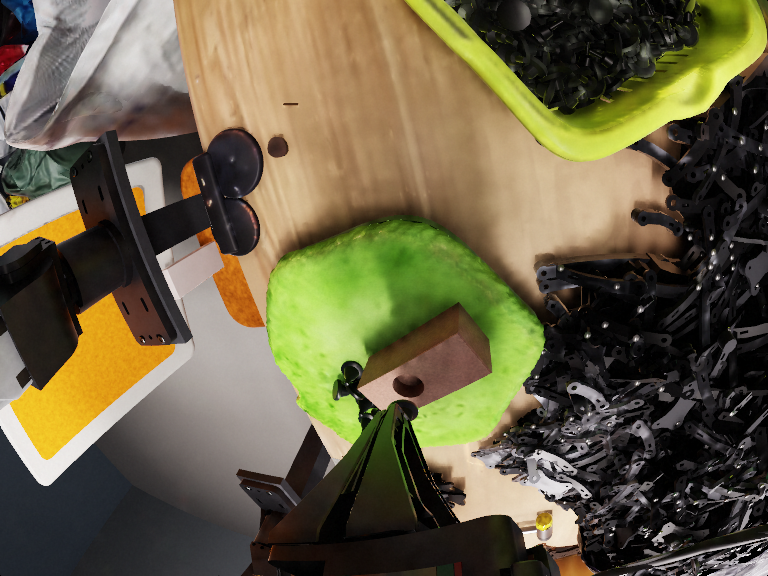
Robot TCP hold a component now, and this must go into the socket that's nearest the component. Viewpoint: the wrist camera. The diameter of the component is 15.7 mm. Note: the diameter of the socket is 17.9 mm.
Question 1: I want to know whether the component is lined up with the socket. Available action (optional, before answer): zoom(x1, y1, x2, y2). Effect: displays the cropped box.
zoom(370, 350, 470, 450)
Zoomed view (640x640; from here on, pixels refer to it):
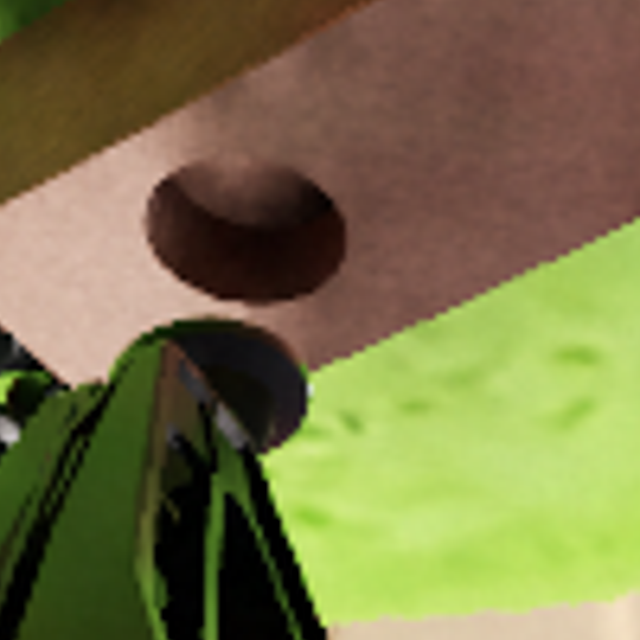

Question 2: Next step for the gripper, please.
Swing the component's rear end 8.7° to the left and 2.1° further from the camera, pivoting on its leading end. Shift the component 4 mm further from the camera. Then push it straight in.
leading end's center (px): (208, 378)
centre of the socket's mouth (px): (244, 233)
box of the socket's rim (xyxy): [142, 156, 348, 305]
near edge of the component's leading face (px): (223, 308)
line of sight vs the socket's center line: 44.3°
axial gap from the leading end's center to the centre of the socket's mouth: 21 mm
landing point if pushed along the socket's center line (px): (246, 203)
